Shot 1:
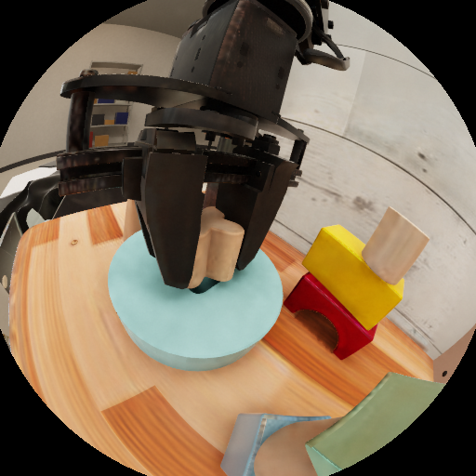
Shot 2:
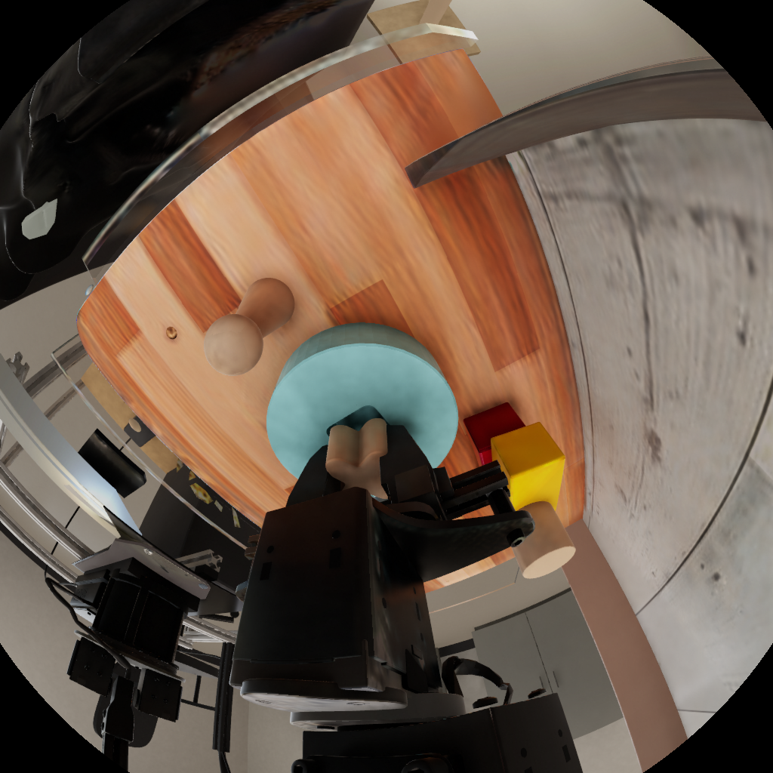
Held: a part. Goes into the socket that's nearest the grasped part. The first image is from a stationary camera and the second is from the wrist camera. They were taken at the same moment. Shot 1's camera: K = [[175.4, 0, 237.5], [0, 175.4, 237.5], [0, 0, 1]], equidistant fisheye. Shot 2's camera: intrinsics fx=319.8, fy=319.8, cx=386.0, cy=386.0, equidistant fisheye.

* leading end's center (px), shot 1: (199, 265)
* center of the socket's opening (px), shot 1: (198, 266)
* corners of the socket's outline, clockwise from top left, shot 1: (162, 261), (200, 244), (234, 271), (197, 297)
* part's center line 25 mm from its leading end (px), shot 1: (205, 218)
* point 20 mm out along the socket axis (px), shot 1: (204, 234)
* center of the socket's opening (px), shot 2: (363, 435)
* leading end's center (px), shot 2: (362, 444)
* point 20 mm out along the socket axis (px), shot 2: (365, 465)
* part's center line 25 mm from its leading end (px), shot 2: (363, 481)
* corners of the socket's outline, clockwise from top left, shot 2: (322, 430), (369, 401), (402, 439), (357, 464)
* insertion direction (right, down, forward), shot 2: [-0.10, -0.50, 0.86]
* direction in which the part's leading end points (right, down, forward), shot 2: [-0.07, -0.43, 0.90]
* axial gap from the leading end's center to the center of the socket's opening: 3.6 mm
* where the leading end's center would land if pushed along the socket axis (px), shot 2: (362, 439)
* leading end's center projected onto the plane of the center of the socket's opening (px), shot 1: (198, 270)

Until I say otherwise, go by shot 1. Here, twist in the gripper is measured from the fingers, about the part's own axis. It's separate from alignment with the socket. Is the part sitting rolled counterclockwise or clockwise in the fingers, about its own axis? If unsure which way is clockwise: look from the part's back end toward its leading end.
clockwise

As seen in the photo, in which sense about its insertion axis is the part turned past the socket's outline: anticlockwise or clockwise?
clockwise

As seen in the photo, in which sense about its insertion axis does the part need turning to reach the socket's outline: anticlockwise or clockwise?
anticlockwise

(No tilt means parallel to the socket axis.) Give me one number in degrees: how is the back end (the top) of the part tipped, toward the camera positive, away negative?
-4°

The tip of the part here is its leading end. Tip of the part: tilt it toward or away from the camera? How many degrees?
Away, 4°

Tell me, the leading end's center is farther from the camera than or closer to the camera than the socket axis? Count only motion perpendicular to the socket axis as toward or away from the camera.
closer

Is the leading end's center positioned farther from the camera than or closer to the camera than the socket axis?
closer

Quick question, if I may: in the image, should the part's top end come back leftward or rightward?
It should come back 3° rightward.

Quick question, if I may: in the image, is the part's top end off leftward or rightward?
It is off 3° leftward.
